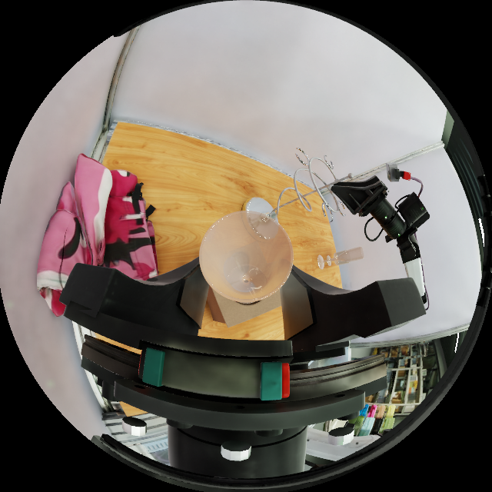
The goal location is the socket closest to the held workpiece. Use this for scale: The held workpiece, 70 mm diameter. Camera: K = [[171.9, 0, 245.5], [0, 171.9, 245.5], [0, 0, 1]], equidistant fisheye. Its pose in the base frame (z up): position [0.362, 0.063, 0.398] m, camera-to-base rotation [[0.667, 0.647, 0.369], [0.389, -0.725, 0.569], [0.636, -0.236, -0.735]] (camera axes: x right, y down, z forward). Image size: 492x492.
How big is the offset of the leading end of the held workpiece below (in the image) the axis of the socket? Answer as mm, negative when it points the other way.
-3.1
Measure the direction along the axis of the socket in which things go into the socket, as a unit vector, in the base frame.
[0.54, 0.33, -0.77]
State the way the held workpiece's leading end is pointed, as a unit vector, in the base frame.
[0.55, 0.33, -0.77]
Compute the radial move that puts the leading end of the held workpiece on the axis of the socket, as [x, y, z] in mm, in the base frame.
[3.1, -1.8, 1.4]
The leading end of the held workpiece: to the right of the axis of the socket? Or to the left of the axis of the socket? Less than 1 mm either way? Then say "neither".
Left
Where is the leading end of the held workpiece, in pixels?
(246, 283)
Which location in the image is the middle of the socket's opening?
(247, 285)
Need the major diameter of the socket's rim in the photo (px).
40
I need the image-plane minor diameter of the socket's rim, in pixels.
40
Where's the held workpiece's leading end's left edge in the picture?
(226, 283)
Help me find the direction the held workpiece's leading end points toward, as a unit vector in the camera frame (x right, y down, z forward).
[0.00, 0.30, 0.96]
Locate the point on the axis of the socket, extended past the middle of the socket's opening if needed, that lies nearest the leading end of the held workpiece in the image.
(247, 285)
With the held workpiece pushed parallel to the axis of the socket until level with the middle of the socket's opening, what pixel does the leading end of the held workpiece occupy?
(246, 283)
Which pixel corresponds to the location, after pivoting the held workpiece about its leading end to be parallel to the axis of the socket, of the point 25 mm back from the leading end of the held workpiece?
(246, 282)
